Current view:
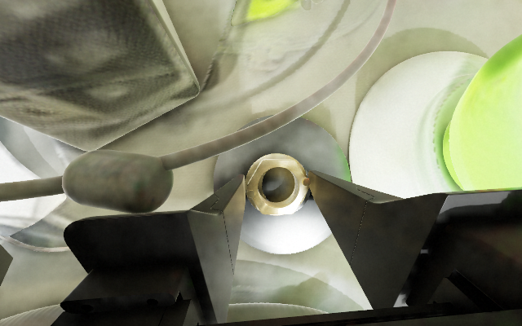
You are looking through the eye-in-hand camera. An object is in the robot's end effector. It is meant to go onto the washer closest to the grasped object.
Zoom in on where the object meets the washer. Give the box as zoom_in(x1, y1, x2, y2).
zoom_in(230, 100, 360, 230)
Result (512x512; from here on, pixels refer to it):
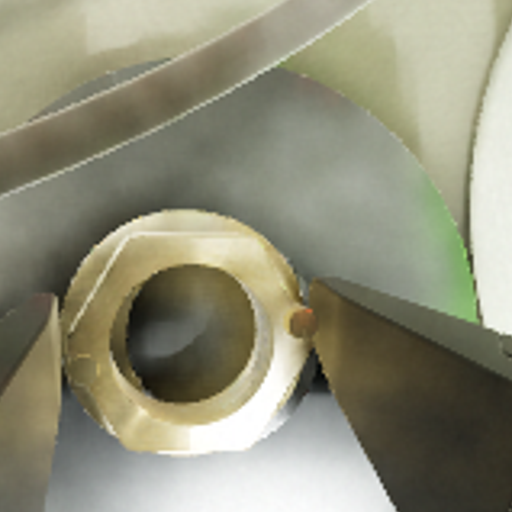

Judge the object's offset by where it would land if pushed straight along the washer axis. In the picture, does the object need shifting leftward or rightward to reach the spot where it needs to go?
It needs shifting rightward.

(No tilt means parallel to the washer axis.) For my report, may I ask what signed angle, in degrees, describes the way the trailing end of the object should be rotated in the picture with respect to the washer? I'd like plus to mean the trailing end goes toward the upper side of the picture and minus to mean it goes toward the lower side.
+10°
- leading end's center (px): [182, 331]
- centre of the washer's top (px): [209, 336]
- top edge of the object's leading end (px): [184, 209]
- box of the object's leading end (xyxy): [61, 210, 300, 447]
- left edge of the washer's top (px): [94, 336]
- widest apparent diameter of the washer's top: 230 px
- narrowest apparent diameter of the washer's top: 222 px
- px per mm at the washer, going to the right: 5.0
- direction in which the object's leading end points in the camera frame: [-0.05, -0.09, 0.99]

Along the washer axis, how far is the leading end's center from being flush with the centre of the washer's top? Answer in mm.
Unclear from nearly end-on: roughly 0 to 7 mm. A look from the side would settle it.
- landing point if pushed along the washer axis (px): [178, 329]
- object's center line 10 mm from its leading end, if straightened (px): [190, 334]
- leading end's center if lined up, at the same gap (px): [213, 338]
